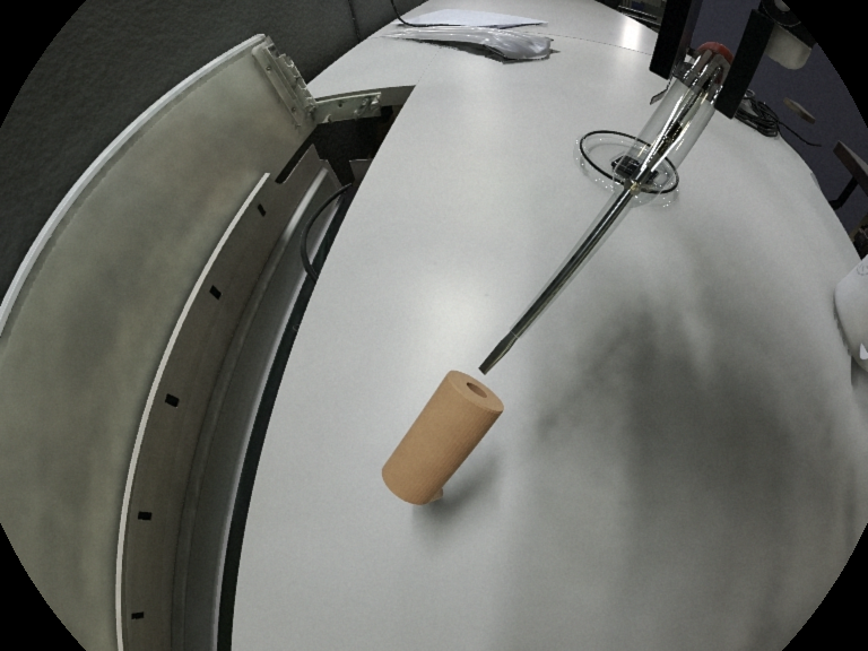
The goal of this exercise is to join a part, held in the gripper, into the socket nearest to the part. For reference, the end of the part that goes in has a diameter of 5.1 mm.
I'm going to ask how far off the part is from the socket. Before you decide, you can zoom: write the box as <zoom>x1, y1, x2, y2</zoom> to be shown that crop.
<zoom>440, 220, 620, 400</zoom>
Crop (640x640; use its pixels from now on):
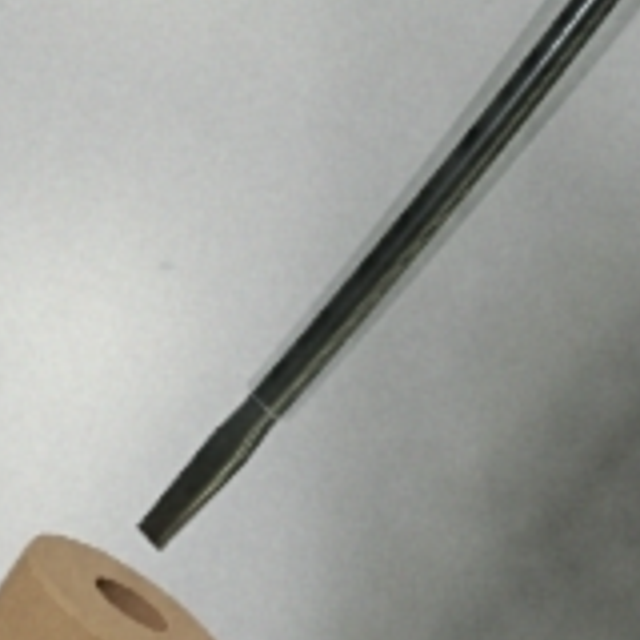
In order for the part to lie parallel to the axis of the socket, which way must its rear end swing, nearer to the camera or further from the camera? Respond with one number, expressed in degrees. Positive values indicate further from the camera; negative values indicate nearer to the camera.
1.7
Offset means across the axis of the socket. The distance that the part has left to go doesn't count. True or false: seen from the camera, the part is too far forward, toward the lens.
False
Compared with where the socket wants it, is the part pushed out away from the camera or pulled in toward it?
Pushed out
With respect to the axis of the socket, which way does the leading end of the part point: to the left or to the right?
left
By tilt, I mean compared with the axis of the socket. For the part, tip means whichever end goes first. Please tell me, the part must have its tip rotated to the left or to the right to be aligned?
To the right.
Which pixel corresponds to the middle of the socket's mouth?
(131, 604)
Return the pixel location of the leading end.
(148, 539)
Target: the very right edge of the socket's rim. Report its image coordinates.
(167, 629)
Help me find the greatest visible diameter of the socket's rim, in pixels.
88 px
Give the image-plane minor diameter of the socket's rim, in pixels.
25 px
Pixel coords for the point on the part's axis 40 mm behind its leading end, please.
(493, 128)
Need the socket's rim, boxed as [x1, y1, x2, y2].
[94, 577, 167, 631]
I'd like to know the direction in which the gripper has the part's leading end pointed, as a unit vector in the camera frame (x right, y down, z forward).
[-0.61, 0.75, 0.24]
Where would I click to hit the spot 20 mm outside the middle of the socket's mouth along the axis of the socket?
(295, 361)
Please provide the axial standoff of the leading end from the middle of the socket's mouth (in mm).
2.5 mm
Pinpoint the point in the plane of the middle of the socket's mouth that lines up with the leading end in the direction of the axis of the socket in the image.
(130, 565)
